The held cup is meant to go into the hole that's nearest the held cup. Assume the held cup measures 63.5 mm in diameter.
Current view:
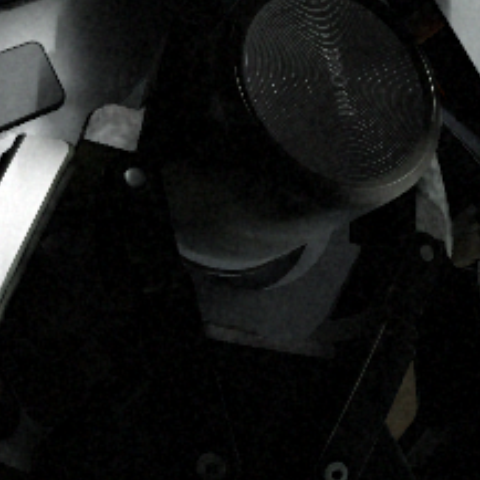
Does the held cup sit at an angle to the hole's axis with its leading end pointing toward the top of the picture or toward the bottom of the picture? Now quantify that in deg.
down, 2°
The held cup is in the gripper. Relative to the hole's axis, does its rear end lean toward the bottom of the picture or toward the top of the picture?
up
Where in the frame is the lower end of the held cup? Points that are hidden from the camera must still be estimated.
(223, 174)
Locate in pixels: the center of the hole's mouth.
(251, 193)
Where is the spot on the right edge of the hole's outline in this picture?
(335, 201)
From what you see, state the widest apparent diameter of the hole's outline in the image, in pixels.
193 px
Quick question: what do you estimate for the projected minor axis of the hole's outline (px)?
172 px
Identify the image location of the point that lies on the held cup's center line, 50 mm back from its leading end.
(299, 112)
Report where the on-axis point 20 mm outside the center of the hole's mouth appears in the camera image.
(277, 177)
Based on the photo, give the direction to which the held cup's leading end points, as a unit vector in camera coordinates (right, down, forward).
[-0.40, 0.41, 0.82]
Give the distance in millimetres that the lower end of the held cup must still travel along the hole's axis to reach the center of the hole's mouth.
13.8 mm
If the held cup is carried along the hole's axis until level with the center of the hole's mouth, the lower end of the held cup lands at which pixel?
(209, 185)
